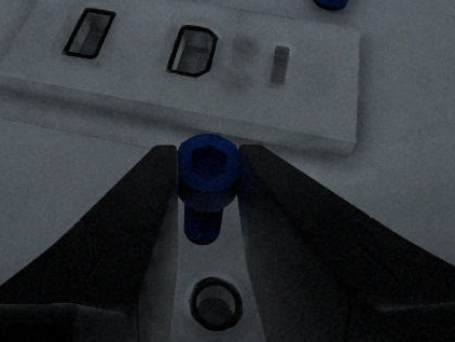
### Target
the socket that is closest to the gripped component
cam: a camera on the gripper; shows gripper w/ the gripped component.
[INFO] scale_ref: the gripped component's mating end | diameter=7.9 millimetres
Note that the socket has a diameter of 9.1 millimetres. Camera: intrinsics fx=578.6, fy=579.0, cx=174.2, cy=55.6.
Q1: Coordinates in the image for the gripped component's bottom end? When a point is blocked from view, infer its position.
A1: (202, 228)

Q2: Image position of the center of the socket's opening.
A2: (215, 303)

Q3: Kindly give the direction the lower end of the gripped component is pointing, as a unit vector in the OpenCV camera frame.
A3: [-0.01, 0.66, 0.75]

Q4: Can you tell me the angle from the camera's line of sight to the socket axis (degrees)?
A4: 20°

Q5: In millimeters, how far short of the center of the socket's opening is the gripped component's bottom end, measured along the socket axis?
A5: 24.1 mm

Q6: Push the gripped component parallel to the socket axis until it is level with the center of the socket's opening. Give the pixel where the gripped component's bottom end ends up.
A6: (198, 273)

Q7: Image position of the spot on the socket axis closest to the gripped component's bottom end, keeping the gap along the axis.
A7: (221, 260)

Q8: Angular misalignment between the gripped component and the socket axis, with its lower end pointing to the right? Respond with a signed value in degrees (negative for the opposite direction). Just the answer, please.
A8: -1

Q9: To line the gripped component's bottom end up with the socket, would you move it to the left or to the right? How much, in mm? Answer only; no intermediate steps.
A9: Right, 4.8 mm

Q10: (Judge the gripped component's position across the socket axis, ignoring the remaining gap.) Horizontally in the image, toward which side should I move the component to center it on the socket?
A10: The right.

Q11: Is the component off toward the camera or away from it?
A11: away

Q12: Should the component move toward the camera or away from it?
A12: toward

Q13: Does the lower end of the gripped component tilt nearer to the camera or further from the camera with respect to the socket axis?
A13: Further
